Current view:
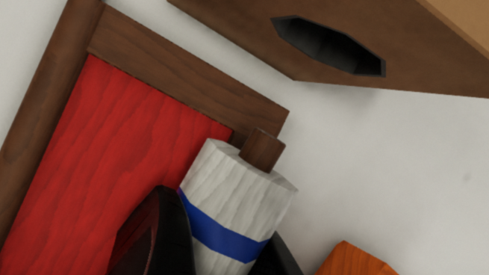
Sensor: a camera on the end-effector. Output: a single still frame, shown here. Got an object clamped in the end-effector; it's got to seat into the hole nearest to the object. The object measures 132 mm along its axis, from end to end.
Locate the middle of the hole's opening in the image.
(328, 47)

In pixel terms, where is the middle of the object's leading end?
(270, 135)

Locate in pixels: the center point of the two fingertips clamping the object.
(201, 233)

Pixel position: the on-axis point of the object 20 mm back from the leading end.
(229, 205)

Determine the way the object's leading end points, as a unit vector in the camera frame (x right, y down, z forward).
[0.50, -0.86, -0.11]

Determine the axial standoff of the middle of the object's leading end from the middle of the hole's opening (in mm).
24.5

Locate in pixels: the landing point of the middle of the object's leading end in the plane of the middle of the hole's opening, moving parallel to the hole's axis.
(314, 46)

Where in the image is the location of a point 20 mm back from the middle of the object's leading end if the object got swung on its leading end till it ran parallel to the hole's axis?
(234, 210)

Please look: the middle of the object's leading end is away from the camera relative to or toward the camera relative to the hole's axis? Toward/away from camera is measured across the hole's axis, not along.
away

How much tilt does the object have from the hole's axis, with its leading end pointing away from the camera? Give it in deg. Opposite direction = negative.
-8.9

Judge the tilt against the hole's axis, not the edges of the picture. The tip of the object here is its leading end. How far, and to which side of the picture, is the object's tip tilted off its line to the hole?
4.7° to the right

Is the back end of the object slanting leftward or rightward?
It slants leftward.

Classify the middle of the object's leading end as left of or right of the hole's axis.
left

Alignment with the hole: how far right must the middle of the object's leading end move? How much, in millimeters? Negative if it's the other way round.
3.0
